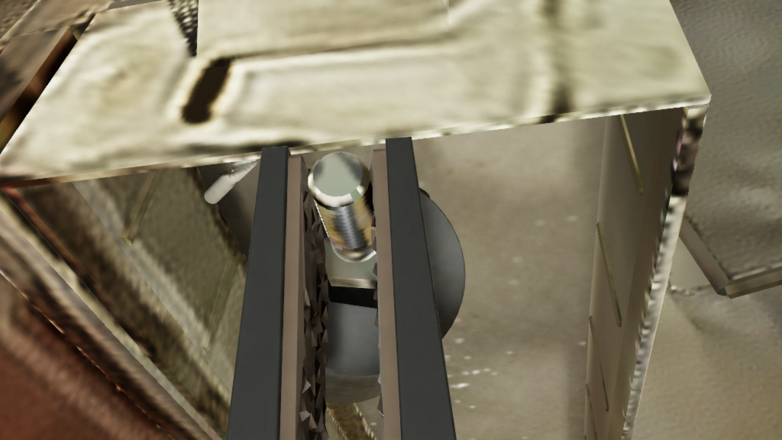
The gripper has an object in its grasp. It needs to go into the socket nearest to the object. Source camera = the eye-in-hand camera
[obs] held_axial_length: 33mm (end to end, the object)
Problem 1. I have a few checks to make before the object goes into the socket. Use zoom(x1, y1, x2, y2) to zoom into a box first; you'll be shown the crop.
zoom(250, 140, 480, 370)
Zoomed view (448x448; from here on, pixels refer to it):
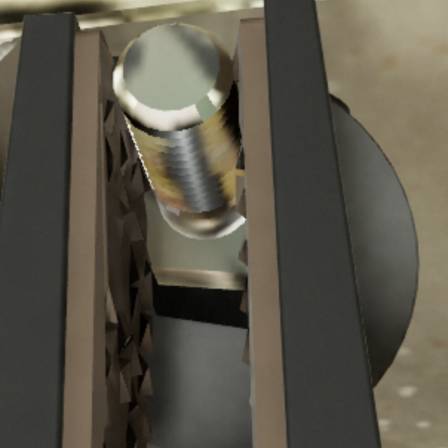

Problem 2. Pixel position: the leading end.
[213, 216]

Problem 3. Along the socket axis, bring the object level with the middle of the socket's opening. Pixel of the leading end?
[205, 241]

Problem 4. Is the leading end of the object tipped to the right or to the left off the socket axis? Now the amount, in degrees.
Right, 11 degrees

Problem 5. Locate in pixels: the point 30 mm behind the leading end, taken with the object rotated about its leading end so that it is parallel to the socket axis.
[248, 89]

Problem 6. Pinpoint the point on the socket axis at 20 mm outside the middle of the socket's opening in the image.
[235, 176]

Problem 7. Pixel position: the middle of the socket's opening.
[214, 244]

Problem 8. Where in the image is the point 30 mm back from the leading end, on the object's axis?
[176, 86]

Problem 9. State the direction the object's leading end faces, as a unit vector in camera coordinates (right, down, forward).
[0.06, 0.40, 0.92]

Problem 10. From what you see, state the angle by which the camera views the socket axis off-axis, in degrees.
20 degrees

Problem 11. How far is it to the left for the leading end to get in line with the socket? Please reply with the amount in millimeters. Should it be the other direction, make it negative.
-1.0
